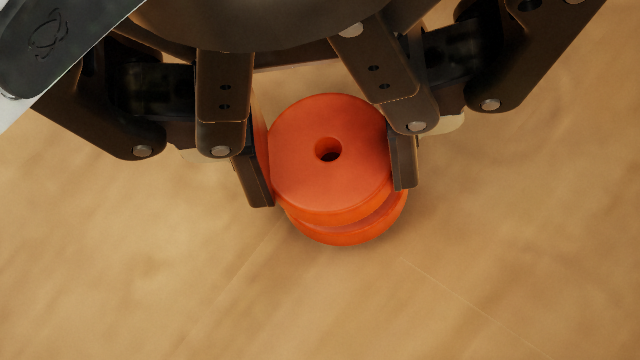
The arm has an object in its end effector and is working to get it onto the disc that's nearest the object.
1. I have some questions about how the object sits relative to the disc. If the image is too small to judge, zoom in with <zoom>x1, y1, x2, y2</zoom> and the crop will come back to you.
<zoom>160, 60, 400, 300</zoom>
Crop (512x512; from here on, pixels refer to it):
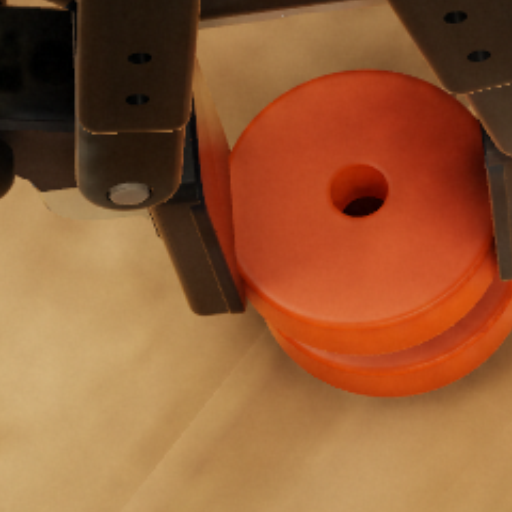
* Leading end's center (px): x=367, y=227
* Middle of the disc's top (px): x=385, y=242
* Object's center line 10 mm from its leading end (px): x=359, y=195
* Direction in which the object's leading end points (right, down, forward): [0.11, 0.40, 0.91]
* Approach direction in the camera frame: [0.12, 0.38, 0.92]
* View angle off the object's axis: 25°
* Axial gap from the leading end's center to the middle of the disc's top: 2.5 mm
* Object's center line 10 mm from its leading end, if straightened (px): x=359, y=197
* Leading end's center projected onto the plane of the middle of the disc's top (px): x=370, y=235
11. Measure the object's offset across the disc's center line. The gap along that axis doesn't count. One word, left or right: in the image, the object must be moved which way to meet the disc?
right
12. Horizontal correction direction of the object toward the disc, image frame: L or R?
R
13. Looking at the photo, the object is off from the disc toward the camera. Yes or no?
No
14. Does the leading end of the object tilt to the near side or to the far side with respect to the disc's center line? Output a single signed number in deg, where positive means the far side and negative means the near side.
-1
